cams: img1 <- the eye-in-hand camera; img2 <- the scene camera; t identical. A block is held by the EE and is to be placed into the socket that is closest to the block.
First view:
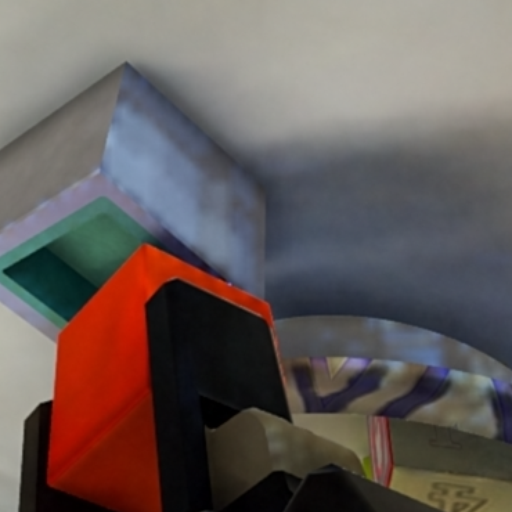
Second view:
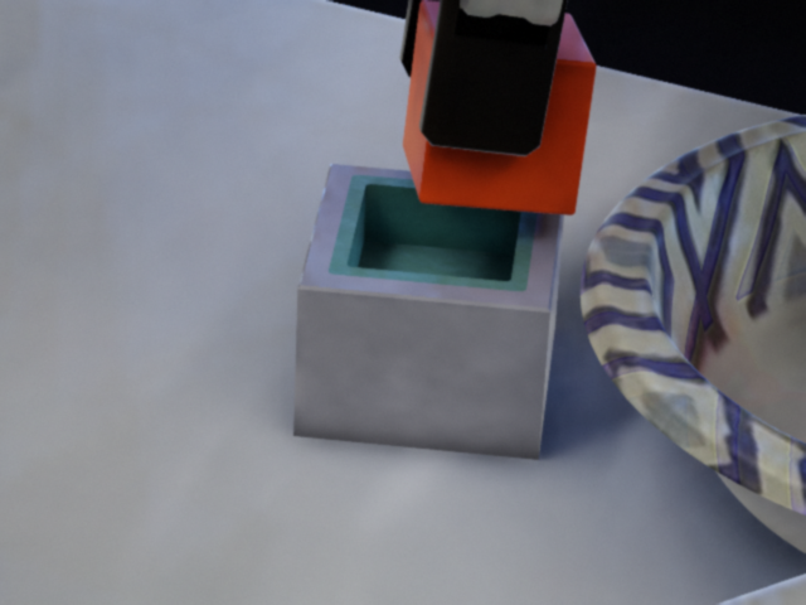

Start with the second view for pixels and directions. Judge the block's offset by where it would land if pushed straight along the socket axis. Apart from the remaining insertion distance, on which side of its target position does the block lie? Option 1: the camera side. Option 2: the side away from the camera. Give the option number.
2

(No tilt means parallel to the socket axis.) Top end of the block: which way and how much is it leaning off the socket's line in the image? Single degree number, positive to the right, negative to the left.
4°

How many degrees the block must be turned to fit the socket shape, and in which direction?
12° clockwise

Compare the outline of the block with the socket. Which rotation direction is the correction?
Clockwise

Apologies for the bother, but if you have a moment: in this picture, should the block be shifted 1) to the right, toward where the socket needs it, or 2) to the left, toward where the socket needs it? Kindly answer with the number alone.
2

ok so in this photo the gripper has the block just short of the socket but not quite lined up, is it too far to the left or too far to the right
too far to the right

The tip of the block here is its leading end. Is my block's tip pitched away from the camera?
No.

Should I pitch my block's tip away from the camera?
Yes.

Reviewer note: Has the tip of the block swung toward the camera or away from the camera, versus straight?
The tip has swung 10° toward the camera.
